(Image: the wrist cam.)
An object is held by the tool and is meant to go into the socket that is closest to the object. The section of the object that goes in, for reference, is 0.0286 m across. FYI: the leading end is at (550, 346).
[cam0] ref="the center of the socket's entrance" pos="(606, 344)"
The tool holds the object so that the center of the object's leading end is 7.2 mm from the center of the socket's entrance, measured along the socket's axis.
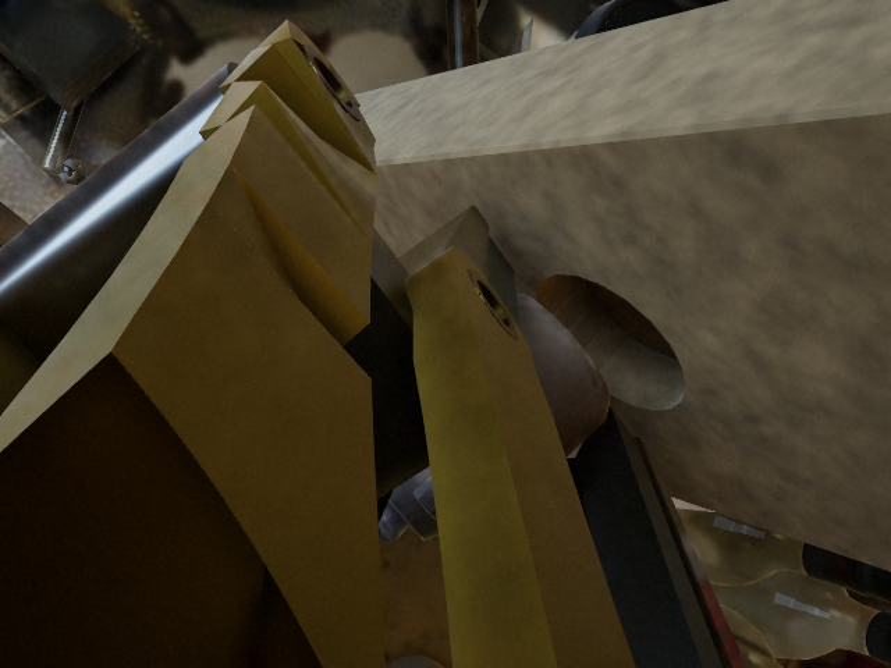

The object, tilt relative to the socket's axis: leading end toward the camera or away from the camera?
Toward
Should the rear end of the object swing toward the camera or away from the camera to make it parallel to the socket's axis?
Toward
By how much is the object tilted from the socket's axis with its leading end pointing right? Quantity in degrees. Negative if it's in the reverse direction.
5
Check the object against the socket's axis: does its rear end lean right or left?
Left
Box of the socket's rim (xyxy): [535, 274, 685, 409]
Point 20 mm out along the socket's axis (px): (529, 430)
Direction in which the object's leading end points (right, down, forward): [0.74, -0.65, 0.19]
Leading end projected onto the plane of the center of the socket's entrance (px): (578, 317)
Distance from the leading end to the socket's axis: 0.64 cm
